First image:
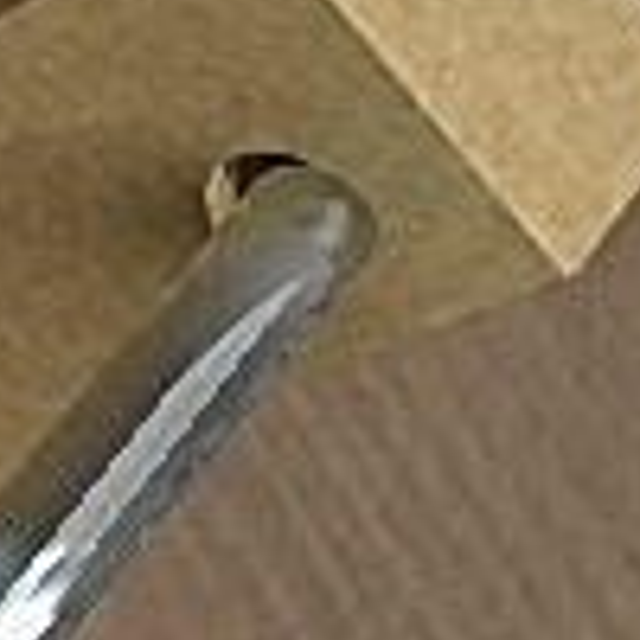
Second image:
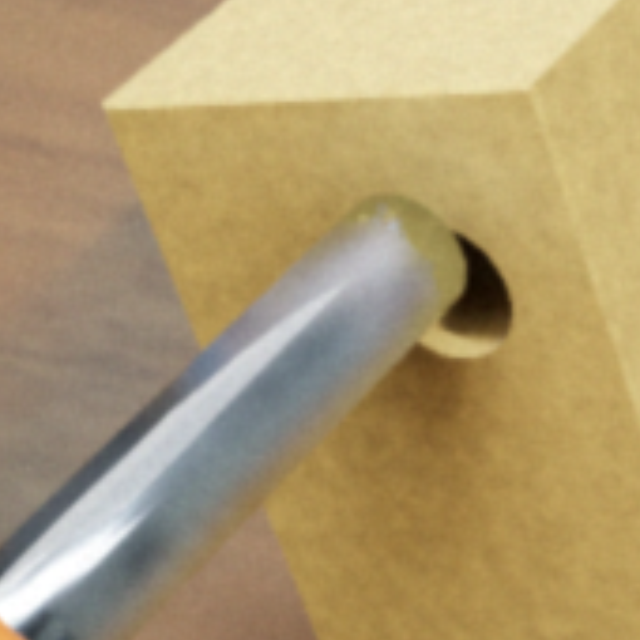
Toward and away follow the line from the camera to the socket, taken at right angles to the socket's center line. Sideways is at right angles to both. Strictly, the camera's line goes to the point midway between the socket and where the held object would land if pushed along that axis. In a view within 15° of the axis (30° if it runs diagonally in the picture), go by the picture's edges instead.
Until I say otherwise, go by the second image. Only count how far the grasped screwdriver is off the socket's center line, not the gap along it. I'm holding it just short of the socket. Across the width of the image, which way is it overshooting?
To the left.
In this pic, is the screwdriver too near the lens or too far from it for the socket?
Too near
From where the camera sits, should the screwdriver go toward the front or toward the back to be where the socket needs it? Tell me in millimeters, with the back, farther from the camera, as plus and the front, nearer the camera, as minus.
+2.5 mm
